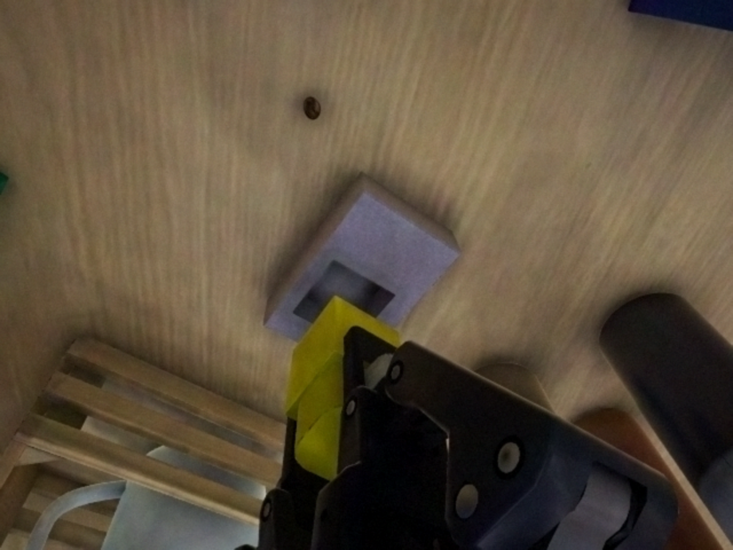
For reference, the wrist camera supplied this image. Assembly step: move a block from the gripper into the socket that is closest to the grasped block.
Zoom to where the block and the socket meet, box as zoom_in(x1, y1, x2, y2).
zoom_in(250, 220, 460, 430)
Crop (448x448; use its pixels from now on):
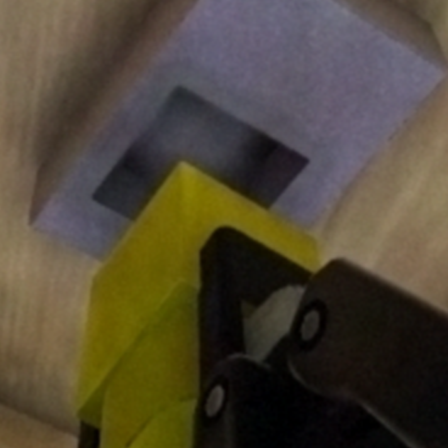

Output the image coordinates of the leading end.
(203, 261)

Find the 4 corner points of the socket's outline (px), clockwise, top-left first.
(177, 83), (311, 160), (219, 265), (89, 198)

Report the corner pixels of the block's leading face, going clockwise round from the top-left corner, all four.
(181, 159), (318, 240), (224, 353), (90, 281)

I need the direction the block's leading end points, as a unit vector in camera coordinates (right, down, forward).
[-0.06, -0.43, 0.90]

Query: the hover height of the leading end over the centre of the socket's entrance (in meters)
0.022

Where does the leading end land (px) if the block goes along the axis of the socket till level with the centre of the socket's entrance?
(201, 192)

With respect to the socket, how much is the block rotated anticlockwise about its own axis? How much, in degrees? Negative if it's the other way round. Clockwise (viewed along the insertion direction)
0.0

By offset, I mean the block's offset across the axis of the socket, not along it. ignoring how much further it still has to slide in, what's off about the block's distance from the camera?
it's too far

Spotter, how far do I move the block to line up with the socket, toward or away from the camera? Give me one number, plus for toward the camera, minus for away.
+3 mm

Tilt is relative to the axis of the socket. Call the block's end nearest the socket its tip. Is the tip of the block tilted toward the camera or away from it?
away

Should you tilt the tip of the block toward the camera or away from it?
toward

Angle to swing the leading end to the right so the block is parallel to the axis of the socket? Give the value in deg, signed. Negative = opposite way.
-0.2

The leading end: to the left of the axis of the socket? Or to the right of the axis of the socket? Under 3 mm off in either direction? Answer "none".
none

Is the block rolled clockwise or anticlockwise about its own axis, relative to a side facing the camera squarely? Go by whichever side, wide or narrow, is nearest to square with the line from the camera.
Clockwise
